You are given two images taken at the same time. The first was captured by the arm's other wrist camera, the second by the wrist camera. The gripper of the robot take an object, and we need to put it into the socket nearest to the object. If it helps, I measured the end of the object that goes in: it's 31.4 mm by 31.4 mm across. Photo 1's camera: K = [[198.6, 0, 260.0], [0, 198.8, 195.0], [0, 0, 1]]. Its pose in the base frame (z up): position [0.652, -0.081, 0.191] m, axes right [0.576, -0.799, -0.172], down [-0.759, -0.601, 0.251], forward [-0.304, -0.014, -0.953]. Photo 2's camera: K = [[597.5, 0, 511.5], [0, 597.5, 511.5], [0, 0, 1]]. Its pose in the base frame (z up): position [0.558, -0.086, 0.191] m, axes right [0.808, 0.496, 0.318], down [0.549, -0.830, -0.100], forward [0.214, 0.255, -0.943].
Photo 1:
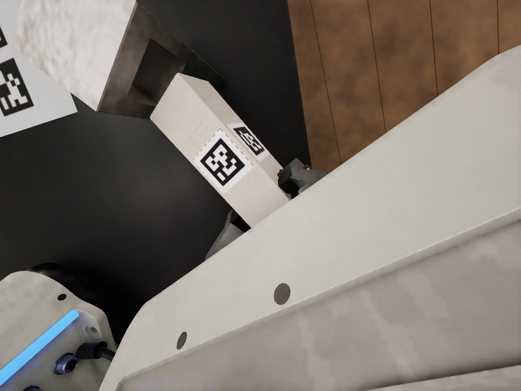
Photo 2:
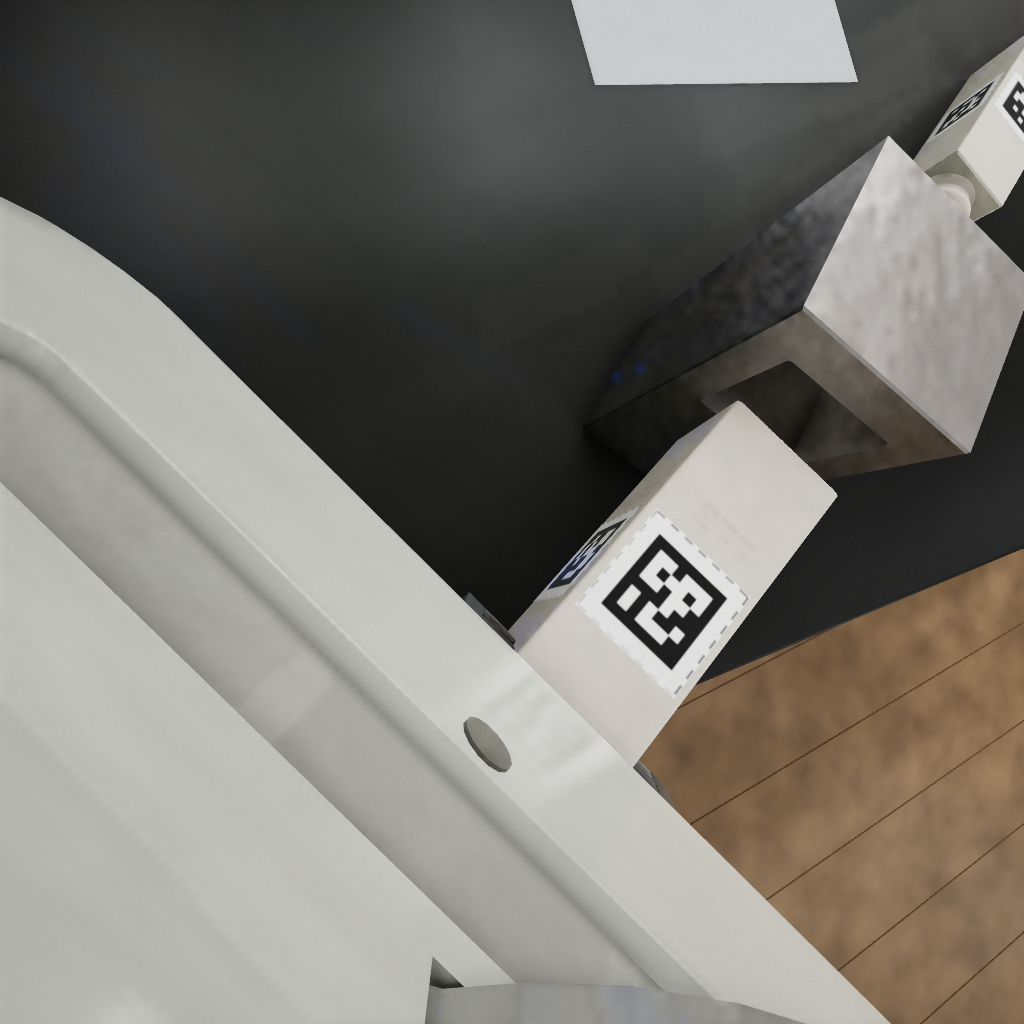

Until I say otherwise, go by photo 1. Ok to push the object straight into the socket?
No. Tilt the object's tail end 12 deg up in the image and 4 deg towards the camera, pivoting on its leading end. Roll it 9 deg clockwise, as seen from its tail end. Move the object 1.1 mm up in the image and 3.6 mm towards the camera. Then push it straight in.

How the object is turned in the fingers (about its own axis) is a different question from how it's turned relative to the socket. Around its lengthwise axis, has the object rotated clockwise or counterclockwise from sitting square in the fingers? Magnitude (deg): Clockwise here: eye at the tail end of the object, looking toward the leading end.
1 deg counterclockwise
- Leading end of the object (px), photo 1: [179, 98]
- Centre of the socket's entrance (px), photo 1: [158, 79]
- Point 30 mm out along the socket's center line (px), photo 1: [199, 110]
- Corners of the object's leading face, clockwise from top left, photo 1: [176, 71], [208, 80], [182, 116], [148, 117]
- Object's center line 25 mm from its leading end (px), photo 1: [208, 130]
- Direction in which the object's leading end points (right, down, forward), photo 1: [-0.66, -0.74, -0.11]
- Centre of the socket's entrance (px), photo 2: [786, 420]
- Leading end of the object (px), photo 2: [750, 464]
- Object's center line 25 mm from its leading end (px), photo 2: [692, 535]
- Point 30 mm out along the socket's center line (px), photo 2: [739, 520]
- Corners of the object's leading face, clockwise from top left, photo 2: [676, 440], [740, 397], [840, 494], [759, 518]
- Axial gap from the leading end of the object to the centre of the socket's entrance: 14.0 mm
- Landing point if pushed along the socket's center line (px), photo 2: [772, 420]
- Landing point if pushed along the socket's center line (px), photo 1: [161, 83]

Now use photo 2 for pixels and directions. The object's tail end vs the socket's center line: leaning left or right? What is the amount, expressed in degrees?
11 deg left

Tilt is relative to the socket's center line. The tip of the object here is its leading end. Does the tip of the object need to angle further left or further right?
Further left
